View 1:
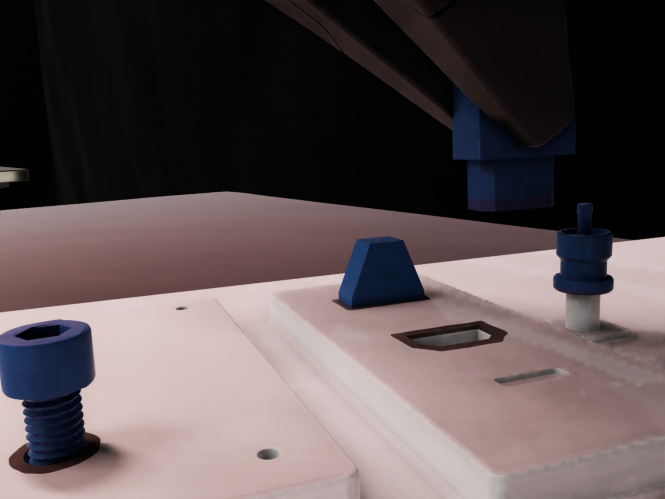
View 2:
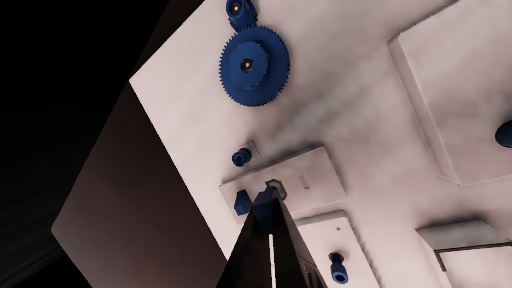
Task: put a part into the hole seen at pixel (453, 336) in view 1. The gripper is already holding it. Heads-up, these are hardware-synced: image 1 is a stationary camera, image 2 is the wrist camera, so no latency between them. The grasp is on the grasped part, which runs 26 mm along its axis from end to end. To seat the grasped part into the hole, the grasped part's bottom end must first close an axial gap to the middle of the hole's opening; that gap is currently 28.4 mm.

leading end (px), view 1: [513, 207]
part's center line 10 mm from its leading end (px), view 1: [512, 158]
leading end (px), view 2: [275, 195]
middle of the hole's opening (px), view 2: [277, 190]
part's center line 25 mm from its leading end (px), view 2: [266, 218]
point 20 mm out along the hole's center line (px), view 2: [272, 202]
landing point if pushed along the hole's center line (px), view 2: [280, 179]
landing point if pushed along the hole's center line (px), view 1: [512, 341]
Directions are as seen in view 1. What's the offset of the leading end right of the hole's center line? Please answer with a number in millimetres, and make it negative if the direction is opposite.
12.2
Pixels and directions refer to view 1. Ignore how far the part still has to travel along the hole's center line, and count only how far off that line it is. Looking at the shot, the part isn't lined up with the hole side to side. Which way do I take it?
Left
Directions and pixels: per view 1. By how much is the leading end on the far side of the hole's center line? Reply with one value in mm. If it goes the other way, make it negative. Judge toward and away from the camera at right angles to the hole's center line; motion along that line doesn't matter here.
-2.2
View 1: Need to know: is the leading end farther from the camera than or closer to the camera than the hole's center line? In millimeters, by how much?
closer, 2.2 mm
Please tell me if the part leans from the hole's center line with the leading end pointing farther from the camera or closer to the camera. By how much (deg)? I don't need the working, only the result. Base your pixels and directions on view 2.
closer, 1.0°
